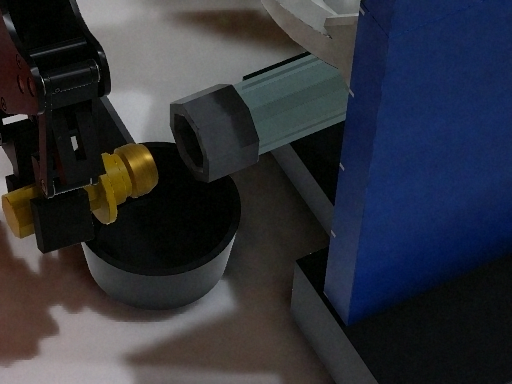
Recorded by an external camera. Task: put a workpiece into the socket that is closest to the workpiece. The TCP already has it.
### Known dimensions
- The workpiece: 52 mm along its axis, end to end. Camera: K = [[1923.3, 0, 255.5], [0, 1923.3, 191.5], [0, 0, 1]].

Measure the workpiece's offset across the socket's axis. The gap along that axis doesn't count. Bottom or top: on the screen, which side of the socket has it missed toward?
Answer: bottom
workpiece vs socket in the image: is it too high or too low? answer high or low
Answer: low
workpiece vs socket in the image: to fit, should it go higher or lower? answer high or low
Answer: high
